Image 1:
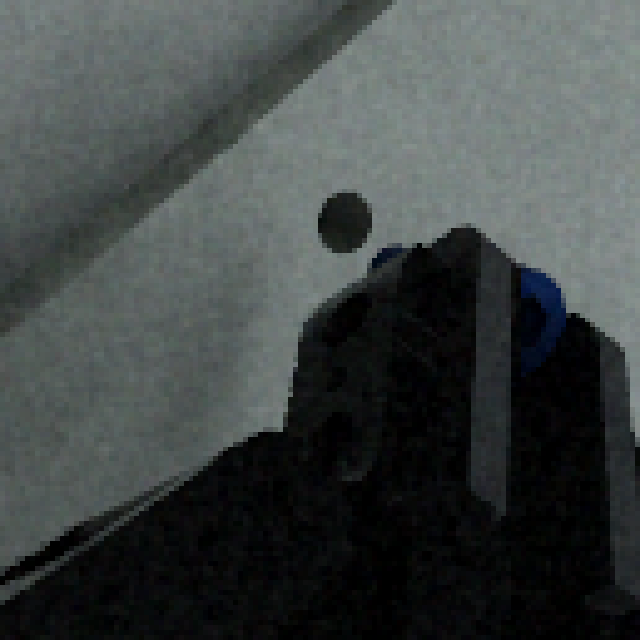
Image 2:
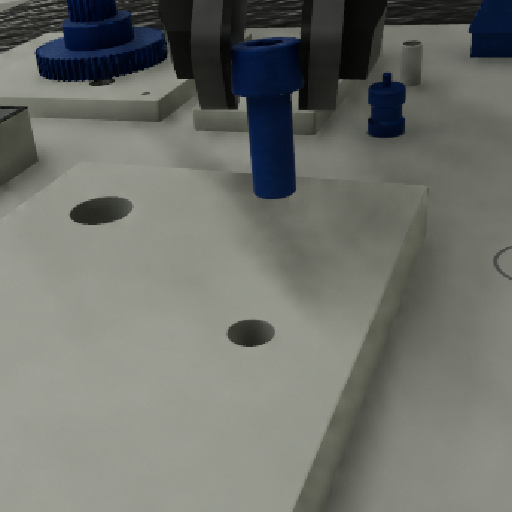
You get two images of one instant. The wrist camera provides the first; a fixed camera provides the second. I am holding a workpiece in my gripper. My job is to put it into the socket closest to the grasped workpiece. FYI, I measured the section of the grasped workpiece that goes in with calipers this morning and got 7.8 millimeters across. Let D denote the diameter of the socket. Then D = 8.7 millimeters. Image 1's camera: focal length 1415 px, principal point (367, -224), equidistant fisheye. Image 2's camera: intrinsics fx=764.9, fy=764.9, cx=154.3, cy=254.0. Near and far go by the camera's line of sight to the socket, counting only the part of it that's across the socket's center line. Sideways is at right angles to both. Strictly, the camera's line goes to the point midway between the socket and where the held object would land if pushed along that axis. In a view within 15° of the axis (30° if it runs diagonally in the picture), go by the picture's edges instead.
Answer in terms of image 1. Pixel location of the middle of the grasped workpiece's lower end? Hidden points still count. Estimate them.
(391, 274)
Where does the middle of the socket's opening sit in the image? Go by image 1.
(345, 223)
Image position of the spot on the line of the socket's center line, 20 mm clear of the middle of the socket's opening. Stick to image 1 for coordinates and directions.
(429, 237)
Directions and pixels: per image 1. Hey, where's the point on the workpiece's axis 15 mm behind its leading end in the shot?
(460, 301)
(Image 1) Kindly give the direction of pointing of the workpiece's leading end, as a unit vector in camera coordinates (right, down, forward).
[-0.52, 0.08, 0.85]
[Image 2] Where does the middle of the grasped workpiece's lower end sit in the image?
(274, 193)
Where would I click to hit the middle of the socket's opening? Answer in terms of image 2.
(250, 331)
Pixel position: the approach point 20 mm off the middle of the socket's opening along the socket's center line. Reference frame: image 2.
(243, 238)
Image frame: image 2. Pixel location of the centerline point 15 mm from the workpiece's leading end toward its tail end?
(269, 111)
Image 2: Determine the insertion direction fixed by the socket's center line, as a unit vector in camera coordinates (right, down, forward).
[0.12, 0.88, 0.47]
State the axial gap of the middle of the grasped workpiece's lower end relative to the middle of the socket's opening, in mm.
24.8 mm
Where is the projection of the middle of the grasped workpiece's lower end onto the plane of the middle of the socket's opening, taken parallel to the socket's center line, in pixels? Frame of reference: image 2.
(280, 308)
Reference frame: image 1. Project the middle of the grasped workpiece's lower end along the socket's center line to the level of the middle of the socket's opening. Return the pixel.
(289, 250)
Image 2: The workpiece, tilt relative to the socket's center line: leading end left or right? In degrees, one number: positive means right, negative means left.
+1
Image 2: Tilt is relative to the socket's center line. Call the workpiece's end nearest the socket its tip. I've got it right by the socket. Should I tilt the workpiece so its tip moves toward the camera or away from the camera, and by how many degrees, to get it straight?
Tip away from the camera, 5°
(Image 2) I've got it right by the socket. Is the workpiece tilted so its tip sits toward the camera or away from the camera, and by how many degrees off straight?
Tip toward the camera, 5°
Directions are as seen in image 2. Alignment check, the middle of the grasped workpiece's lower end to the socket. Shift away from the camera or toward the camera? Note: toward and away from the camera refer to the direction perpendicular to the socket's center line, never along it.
toward
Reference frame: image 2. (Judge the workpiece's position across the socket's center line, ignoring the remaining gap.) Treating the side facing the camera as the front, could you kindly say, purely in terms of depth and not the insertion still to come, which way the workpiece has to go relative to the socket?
Toward the front
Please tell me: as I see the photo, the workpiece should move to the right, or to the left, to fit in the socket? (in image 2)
To the left
